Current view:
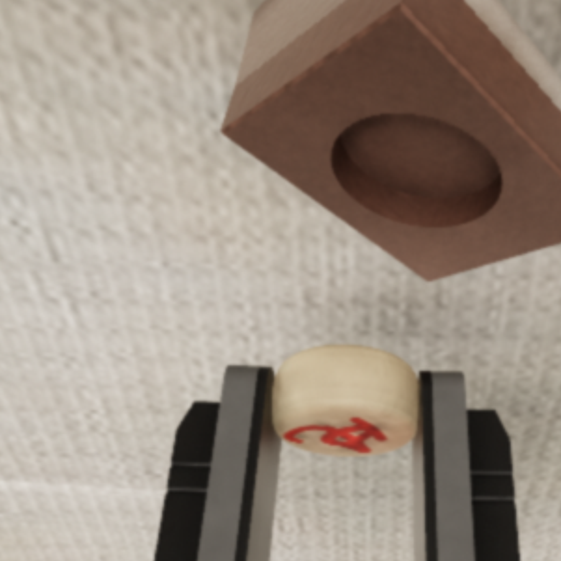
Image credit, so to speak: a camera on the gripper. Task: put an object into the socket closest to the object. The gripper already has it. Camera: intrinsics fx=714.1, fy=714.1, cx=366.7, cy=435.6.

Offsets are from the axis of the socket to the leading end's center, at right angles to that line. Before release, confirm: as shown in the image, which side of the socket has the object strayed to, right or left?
Left

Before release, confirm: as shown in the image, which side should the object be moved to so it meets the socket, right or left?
Right

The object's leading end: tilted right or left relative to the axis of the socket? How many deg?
left, 10 degrees

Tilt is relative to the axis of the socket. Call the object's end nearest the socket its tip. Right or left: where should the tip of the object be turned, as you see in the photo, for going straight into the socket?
right

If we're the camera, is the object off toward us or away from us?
away from us

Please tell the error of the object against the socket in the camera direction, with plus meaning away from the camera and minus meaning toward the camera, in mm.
+6 mm

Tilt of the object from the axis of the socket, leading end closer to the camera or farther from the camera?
farther

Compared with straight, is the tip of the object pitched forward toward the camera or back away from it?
The tip is pitched back away from the camera.

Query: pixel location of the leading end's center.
(347, 373)

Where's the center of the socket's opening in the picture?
(415, 176)

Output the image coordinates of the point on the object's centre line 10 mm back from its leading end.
(345, 428)

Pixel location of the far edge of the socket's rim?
(403, 223)

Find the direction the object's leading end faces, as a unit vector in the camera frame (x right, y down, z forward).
[0.03, -0.93, 0.36]

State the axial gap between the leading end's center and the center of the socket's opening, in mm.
37 mm

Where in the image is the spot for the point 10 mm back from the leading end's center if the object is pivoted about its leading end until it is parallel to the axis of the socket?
(333, 429)

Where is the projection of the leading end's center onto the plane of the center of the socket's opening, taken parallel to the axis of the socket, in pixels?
(392, 191)
